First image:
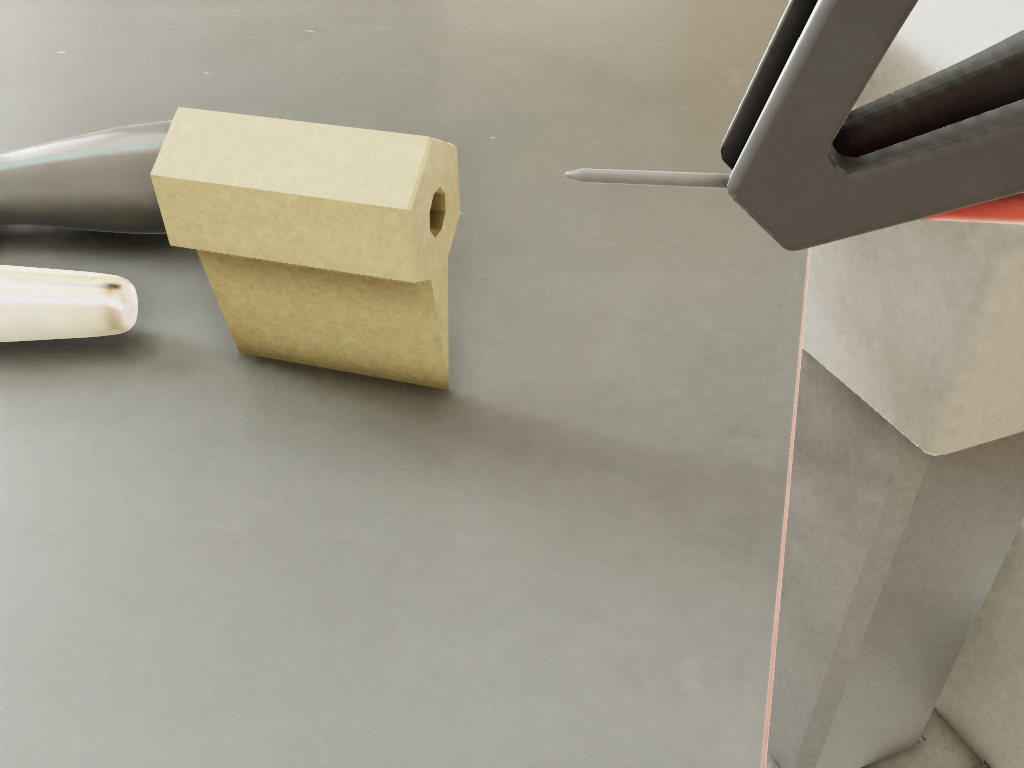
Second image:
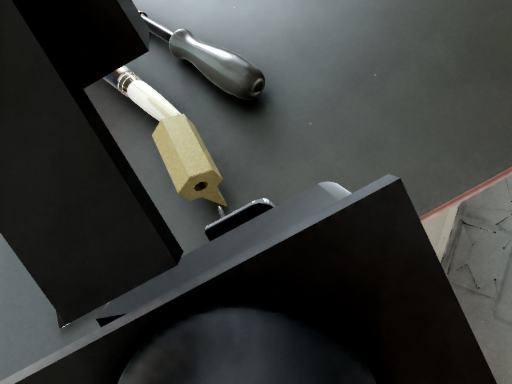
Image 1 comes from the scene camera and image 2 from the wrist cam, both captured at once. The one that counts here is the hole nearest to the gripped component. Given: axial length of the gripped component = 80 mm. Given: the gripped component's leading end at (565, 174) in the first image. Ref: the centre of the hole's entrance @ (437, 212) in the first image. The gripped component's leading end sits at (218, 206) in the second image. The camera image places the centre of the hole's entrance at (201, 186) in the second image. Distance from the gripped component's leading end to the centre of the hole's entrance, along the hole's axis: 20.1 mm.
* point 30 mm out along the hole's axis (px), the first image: (616, 236)
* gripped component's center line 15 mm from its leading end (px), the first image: (658, 178)
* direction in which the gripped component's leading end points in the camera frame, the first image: [-0.96, -0.10, 0.28]
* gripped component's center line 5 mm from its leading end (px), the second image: (222, 213)
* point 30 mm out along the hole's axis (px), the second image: (222, 230)
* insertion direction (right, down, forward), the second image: [-0.44, -0.77, 0.45]
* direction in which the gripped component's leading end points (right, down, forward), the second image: [-0.40, -0.74, 0.54]
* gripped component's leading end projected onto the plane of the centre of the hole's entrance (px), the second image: (203, 176)
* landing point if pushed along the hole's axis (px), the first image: (446, 160)

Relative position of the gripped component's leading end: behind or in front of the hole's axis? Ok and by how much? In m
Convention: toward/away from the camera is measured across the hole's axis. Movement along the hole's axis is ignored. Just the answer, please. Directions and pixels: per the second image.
0.0078 m in front

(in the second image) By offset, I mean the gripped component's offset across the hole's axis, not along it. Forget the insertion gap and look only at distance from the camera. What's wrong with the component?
Too close to the camera.

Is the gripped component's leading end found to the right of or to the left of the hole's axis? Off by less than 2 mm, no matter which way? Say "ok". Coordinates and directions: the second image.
right

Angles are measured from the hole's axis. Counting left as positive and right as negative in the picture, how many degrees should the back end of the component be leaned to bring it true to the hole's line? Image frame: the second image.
-2°

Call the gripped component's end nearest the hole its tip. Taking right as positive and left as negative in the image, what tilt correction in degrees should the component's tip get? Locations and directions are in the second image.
-2°

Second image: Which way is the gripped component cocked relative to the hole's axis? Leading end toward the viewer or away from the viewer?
away

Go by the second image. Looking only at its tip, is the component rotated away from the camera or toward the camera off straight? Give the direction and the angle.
Away from the camera, 5°

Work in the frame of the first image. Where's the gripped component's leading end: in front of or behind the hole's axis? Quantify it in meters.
0.0015 m behind

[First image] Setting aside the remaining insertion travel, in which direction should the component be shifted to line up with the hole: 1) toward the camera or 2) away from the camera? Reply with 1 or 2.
1
